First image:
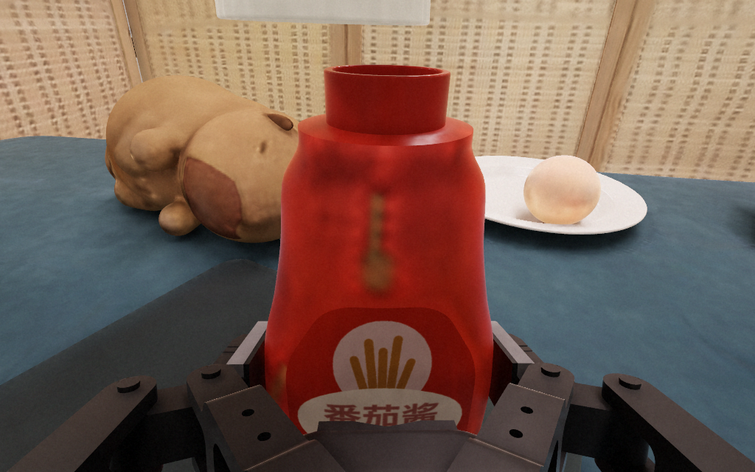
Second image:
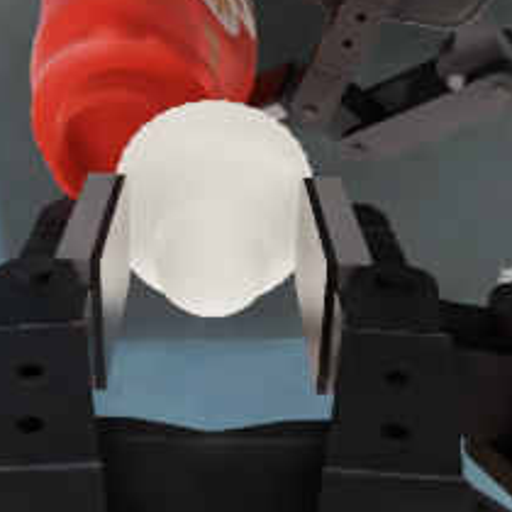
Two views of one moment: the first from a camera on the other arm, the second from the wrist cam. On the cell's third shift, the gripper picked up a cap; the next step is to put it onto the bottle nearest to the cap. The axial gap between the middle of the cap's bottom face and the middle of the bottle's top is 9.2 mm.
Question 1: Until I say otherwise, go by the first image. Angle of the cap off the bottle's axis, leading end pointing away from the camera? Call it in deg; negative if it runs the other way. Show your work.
If it were straight, the cap would be seen about 91° from end-on
It's seen about 91° from end-on
Its rear end leans 91 - 91 = 0°
Answer: 0

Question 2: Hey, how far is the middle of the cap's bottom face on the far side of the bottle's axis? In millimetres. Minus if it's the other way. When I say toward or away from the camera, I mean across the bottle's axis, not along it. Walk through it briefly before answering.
The first image: leading end at (326, 22), bottle at (386, 69)
The second image: leading end at (213, 189), bottle at (119, 157)
Let g be the gap along the axis, d the offset away from the first image's camera, and s the offset to the right in the first image
s ≈ -12.7 mm
In the first image it looks 7.9 mm out along the axis: 1.0 g + 0.08 d + 0.01 s = 7.9
In the second image it looks 19.3 mm across the axis (right is positive): -0.67 d - 0.75 s = 19.3
Solving: g = 9.2 mm, d = -14.6 mm
Answer: -14.6
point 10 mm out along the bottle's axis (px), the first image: (388, 20)
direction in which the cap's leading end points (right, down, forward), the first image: [-0.03, 0.88, 0.48]
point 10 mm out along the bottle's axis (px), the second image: (114, 181)
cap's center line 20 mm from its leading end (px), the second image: (212, 245)
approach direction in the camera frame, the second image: [0.02, -0.39, 0.92]
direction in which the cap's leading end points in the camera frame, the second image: [0.02, -0.39, 0.92]
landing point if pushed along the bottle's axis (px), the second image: (214, 167)
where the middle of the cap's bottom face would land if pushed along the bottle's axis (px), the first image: (328, 74)
